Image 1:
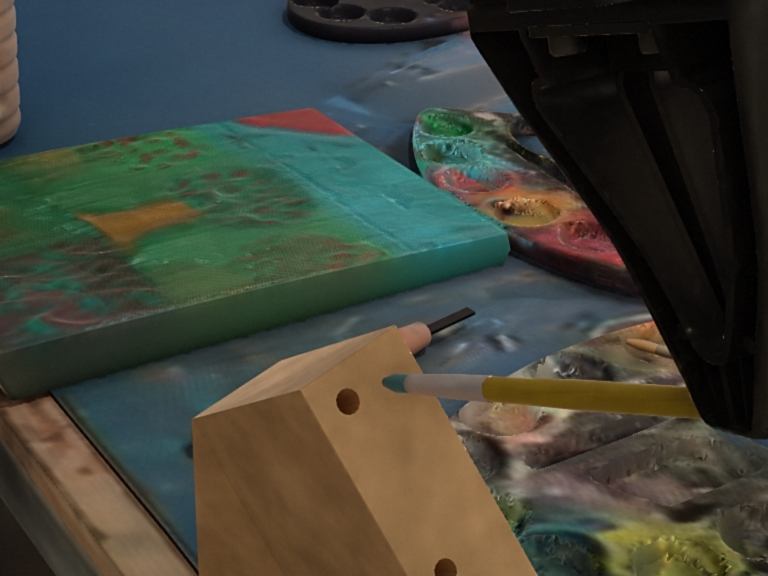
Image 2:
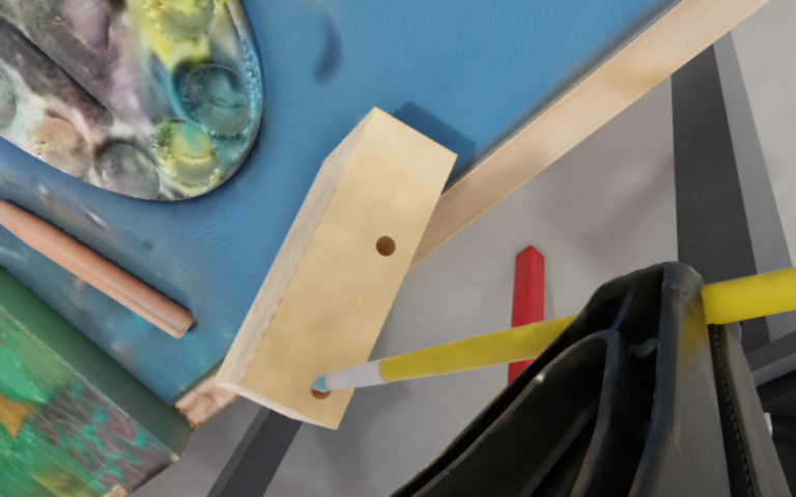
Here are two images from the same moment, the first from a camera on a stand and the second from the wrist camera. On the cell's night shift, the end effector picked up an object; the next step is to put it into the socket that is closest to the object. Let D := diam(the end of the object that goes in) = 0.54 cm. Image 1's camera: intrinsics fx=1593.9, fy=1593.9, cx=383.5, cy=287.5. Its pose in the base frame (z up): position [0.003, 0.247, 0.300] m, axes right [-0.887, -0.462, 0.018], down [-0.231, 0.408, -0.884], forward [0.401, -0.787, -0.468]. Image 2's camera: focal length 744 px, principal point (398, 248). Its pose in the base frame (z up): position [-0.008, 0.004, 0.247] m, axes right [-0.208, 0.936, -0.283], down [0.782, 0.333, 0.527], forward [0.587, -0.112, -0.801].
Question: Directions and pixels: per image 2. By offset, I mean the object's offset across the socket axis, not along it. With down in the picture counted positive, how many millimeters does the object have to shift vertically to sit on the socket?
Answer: 1 mm

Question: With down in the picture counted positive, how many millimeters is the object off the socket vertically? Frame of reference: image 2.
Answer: -1 mm

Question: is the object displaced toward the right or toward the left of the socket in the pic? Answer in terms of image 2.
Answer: toward the left

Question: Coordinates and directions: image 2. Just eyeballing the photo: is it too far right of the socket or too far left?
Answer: It's too far left.

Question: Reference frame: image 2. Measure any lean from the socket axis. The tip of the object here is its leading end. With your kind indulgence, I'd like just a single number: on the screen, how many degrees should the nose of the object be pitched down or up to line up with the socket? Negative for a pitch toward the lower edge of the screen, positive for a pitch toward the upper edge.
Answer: +5°

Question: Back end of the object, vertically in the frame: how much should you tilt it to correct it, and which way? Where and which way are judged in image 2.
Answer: 5°, down

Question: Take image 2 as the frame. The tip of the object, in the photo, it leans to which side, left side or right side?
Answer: left

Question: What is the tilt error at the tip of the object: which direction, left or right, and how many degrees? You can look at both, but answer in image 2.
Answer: Left, 8°
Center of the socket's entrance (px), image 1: (348, 401)
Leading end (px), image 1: (385, 382)
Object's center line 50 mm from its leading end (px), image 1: (509, 390)
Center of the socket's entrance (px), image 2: (321, 388)
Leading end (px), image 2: (314, 384)
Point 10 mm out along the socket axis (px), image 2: (330, 389)
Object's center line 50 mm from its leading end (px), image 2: (402, 367)
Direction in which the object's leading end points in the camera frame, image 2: [-0.46, 0.23, 0.86]
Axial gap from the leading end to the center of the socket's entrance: 11 mm
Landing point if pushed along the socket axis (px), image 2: (305, 384)
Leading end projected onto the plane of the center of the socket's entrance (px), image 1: (360, 388)
